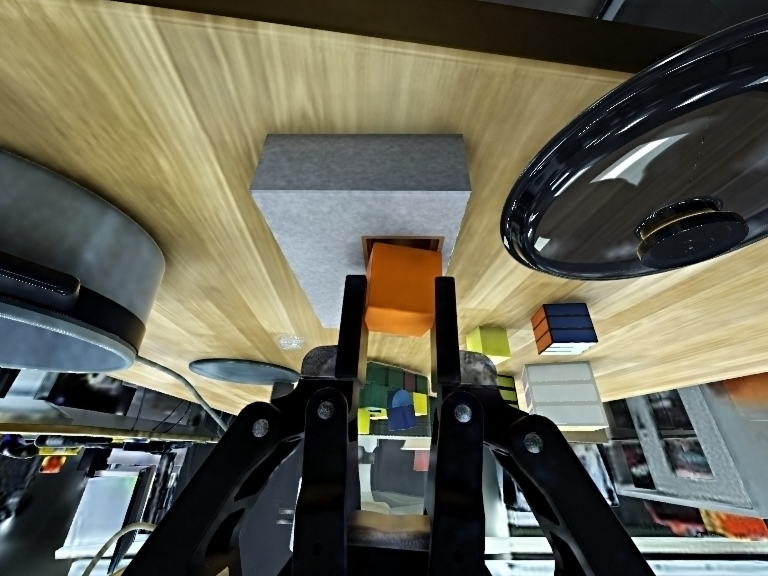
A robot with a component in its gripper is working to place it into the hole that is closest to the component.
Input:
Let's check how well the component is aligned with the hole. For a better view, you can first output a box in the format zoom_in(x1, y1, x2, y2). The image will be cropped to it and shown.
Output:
zoom_in(310, 210, 460, 360)
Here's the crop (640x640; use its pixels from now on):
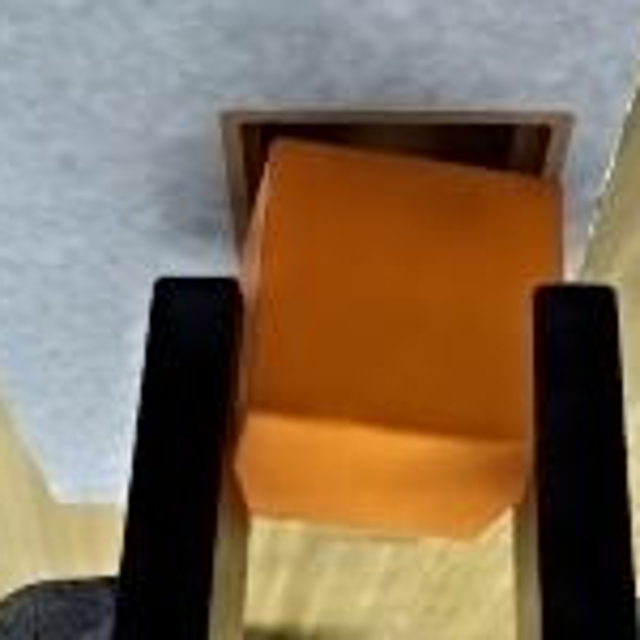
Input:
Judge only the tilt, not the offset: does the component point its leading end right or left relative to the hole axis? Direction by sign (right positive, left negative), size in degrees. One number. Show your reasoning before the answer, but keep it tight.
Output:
Leading end at [387, 228]
20 mm back along its center line: [378, 424]
If it were straight, that would be at [388, 420]
The difference has a component of 9.7 px left
At about 11.35 px/mm, that's 9.7 / 11.35 = 0.9 mm
Its back end leans asin(0.9 / 20) = 3° that way, so its leading end points right
So: 3
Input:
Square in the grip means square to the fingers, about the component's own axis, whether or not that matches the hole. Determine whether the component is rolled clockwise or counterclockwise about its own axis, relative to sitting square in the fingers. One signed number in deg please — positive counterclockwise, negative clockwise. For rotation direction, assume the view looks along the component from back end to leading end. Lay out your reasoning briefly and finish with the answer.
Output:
Across its leading end, its midline runs from [253, 209] to [518, 248]
Square in the fingers, that would run from [252, 224] to [524, 232]
So it's rolled about 13° clockwise
So: -13
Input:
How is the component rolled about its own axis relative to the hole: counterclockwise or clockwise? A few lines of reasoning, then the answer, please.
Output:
Across its leading end, its midline runs from [253, 209] to [518, 248]
Matched to the hole, that would run from [252, 222] to [524, 235]
So it's rolled about 11° clockwise
So: clockwise
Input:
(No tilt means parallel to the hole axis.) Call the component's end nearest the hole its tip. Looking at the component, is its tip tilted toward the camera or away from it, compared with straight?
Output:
toward
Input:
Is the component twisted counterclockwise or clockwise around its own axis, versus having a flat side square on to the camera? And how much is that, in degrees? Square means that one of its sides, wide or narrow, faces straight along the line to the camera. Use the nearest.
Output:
clockwise, 12°
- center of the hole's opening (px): [390, 211]
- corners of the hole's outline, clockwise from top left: [239, 121], [553, 124], [515, 286], [257, 283]
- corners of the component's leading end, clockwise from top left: [273, 131], [565, 177], [479, 306], [236, 272]
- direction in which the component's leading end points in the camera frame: [0.06, -0.90, 0.43]
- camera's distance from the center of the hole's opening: 12.4 cm
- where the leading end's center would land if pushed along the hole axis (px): [387, 211]
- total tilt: 4°
